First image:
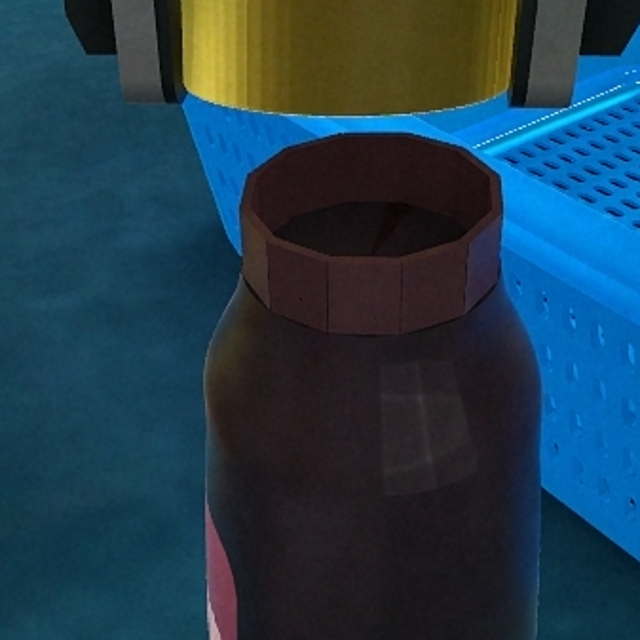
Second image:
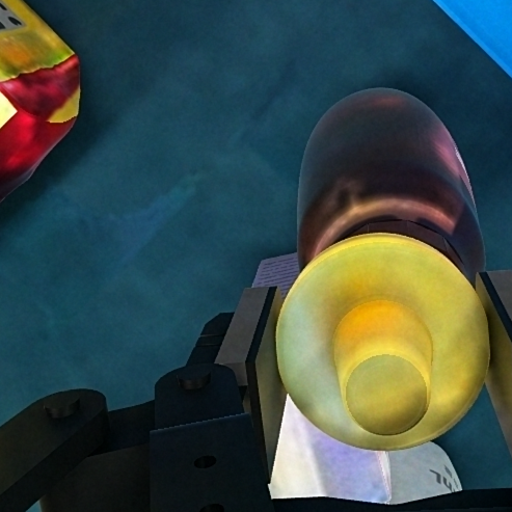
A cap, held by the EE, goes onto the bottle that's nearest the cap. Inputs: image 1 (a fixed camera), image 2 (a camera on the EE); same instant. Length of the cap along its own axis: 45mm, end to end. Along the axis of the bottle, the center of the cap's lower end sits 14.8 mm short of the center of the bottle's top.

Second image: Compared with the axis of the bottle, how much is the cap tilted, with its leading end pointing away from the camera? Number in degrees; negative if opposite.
14

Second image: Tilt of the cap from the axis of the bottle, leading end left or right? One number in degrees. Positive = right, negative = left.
-1

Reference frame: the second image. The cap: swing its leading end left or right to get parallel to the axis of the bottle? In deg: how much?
1° right

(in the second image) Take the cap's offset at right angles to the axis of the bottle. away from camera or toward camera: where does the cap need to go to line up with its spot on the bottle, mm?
away from camera, 1.9 mm

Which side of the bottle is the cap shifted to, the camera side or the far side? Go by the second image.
The camera side, 1.9 mm.
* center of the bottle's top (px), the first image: [370, 192]
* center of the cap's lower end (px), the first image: [344, 81]
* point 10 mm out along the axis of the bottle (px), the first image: [370, 123]
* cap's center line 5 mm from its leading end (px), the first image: [345, 40]
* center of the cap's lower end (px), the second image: [380, 330]
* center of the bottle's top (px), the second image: [395, 307]
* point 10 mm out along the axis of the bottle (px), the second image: [397, 327]
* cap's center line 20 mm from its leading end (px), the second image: [382, 354]
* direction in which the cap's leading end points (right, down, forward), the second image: [0.08, -0.06, 1.00]
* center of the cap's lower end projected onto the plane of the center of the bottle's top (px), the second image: [379, 300]
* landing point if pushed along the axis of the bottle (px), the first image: [344, 184]
